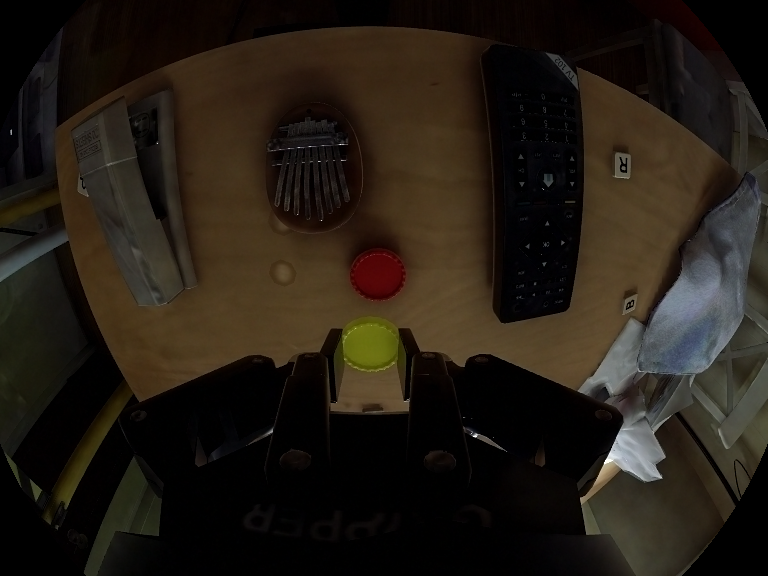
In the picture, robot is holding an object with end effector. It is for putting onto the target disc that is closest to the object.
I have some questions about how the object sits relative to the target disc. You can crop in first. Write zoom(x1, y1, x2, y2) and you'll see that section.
zoom(240, 210, 450, 420)
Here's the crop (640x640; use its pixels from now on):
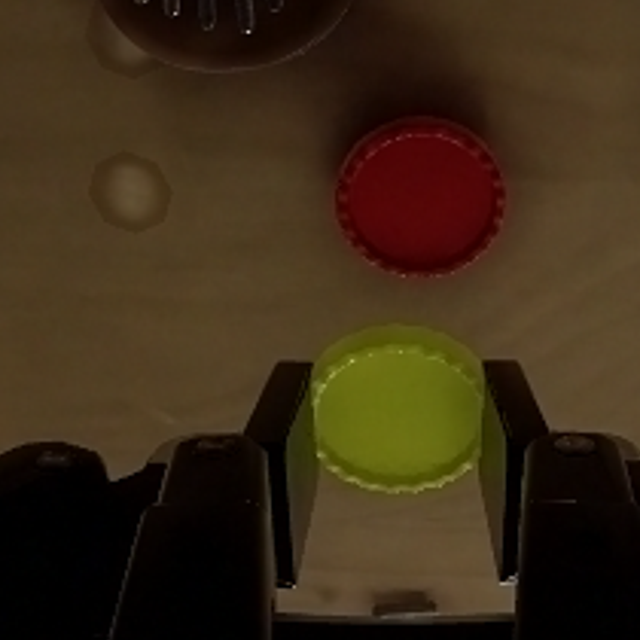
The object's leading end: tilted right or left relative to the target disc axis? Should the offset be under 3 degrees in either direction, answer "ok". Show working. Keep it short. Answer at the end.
Leading end at (398, 401)
10 mm back along its center line: (397, 440)
If it were straight, that would be at (398, 439)
The difference has a component of 0.4 px left
At about 6.3 px/mm, that's 0.4 / 6.3 = 0.1 mm
Its tail end leans asin(0.1 / 10) = 1° that way, so its leading end points right
=> ok
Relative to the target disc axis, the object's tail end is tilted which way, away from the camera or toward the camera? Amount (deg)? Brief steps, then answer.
If it were straight, the object would be seen about 37° from end-on
It's seen about 38° from end-on
Its tail end leans 38 - 37 = 1° away from the camera, so its leading end points toward the camera
=> away, 1 degree
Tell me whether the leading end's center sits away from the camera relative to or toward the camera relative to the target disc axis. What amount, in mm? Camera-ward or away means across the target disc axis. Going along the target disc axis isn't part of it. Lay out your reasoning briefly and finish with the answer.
Leading end at (398, 401), target disc at (421, 205)
Gap along the axis ≈ 32.5 mm
Pushed straight on, it lands at (398, 302)
Its miss has a component of 97.2 px away from the camera
Scale that way ≈ 4.56 px/mm
Offset = 97.2 / 4.56 = 21.3 mm
=> away, 21.3 mm
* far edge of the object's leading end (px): (400, 470)
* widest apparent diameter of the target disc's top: 169 px
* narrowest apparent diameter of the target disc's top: 151 px
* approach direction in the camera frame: [-0.04, -0.45, 0.89]
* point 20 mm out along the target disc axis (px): (423, 254)
